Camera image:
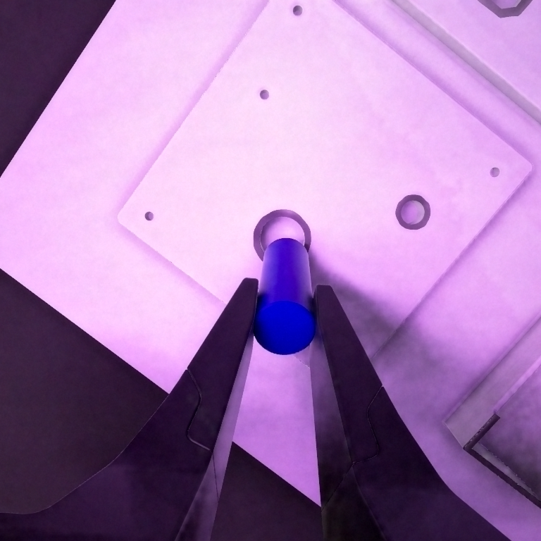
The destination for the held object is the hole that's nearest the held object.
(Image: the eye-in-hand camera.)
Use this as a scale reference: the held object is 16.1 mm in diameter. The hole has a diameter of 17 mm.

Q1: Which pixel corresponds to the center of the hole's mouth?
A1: (282, 239)

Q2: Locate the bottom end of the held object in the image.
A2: (286, 258)

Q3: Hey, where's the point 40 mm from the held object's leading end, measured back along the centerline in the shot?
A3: (284, 311)

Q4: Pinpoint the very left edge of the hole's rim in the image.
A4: (259, 239)

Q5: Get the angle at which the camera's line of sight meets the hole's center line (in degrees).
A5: 4 deg

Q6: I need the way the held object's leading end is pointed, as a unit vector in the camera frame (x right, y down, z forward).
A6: [0.04, -0.39, 0.92]

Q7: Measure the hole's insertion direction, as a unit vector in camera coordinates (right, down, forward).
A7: [0.04, -0.14, 0.99]

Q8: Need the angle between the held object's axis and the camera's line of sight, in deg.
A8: 22 deg

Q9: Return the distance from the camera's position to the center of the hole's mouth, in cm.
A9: 16.2 cm

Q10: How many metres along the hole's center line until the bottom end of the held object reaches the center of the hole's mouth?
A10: Can't tell exactly from nearly end-on: about 0.0000 to 0.0130 m. A side view would help.

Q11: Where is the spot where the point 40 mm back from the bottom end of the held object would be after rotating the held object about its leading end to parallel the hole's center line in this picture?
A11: (285, 275)

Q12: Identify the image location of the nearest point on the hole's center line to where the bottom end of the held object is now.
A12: (281, 241)

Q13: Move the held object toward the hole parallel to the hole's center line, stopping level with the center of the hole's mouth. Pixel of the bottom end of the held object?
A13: (286, 256)

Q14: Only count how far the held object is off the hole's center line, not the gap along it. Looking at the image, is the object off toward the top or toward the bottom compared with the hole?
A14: It's off toward the bottom of the image.

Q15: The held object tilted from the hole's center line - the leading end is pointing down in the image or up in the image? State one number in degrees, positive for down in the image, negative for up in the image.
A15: -15

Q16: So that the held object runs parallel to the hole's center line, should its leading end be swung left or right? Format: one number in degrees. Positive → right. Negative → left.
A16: 0

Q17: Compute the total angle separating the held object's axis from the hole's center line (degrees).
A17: 15 deg
